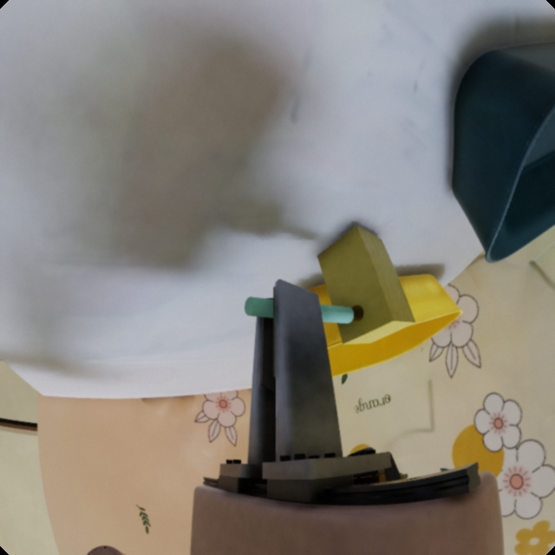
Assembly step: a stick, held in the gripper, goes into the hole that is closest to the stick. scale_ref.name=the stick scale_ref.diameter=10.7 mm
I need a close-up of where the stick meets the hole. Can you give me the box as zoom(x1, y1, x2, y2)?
zoom(300, 270, 400, 370)
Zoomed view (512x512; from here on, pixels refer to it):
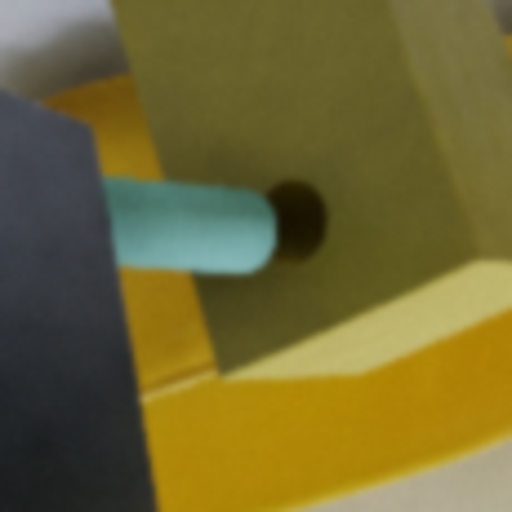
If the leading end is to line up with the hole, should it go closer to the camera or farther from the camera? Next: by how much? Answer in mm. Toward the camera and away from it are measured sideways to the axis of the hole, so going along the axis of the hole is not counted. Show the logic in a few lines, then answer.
Leading end at (245, 231), hole at (290, 222)
Gap along the axis ≈ 7.1 mm
Pushed straight in, it lands at (277, 234)
Its miss has a component of 12.3 px farther from the camera
Scale that way ≈ 6.25 px/mm
Offset = 12.3 / 6.25 = 2.0 mm
Answer: 2.0 mm closer
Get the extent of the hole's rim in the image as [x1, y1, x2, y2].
[255, 179, 327, 265]
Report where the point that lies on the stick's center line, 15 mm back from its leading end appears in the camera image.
(165, 225)
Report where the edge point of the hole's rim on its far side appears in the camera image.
(255, 218)
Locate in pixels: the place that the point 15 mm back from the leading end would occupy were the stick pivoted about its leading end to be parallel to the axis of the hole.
(172, 224)
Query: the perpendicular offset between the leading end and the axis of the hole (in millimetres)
2.7
